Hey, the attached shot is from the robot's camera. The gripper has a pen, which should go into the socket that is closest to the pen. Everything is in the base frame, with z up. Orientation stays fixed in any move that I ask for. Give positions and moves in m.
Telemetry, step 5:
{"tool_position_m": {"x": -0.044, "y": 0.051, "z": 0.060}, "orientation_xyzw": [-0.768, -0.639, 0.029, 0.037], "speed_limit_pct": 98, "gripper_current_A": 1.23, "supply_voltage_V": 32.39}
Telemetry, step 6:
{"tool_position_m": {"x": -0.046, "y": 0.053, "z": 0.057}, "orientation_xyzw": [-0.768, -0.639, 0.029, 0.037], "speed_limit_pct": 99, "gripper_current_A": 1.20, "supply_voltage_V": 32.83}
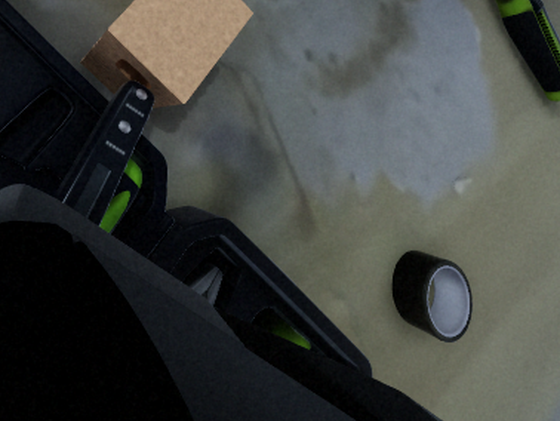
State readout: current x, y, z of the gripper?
{"x": -0.046, "y": 0.053, "z": 0.057}
